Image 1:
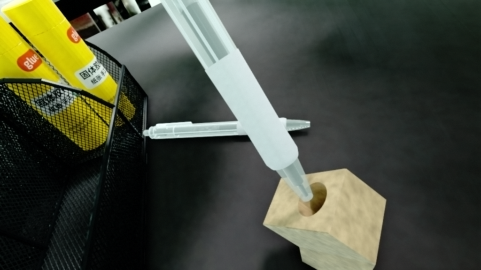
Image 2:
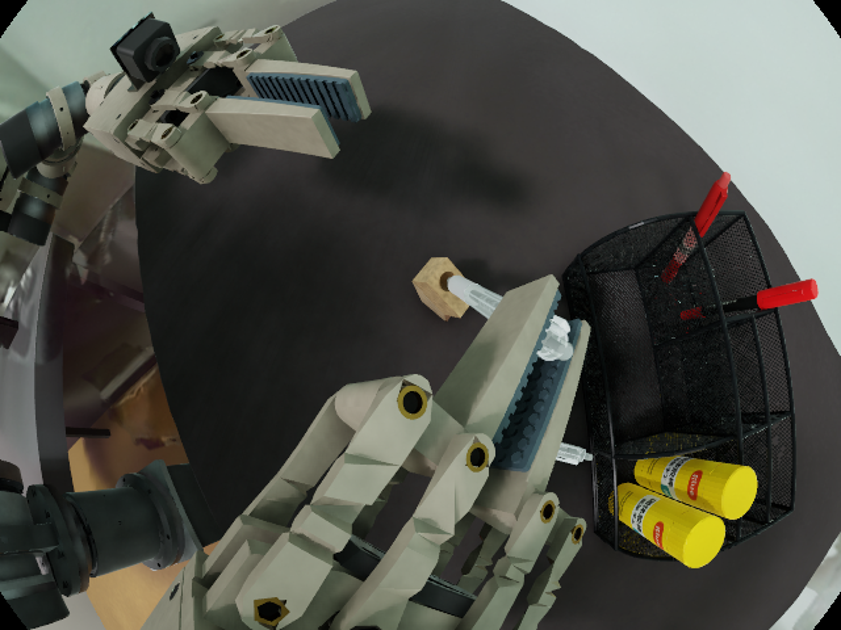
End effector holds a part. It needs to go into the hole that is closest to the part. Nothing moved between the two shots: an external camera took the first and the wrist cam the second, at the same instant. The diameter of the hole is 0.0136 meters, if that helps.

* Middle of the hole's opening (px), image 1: (311, 198)
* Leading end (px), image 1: (307, 197)
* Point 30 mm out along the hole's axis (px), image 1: (246, 153)
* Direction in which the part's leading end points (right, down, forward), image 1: [0.53, 0.80, 0.26]
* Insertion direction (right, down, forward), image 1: [0.79, 0.56, 0.25]
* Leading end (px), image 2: (450, 280)
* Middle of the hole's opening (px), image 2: (448, 281)
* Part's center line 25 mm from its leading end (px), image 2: (459, 286)
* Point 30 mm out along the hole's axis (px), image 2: (475, 283)
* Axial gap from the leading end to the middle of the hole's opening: 2.2 mm
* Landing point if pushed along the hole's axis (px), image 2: (448, 280)
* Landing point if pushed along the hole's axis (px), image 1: (312, 200)
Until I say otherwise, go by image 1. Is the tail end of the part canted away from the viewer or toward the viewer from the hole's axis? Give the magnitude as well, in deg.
3 degrees toward
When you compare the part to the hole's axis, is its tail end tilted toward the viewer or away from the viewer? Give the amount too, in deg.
3 degrees toward
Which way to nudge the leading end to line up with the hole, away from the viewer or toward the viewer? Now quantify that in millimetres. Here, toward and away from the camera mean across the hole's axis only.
0.7 mm away
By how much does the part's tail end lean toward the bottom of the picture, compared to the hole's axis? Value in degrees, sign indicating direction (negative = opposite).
-20
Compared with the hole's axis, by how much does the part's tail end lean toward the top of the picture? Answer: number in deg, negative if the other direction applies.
20
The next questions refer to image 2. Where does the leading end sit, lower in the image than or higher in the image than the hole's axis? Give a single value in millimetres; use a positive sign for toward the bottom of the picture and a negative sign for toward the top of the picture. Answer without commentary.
-0.8
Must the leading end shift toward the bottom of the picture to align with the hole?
Yes
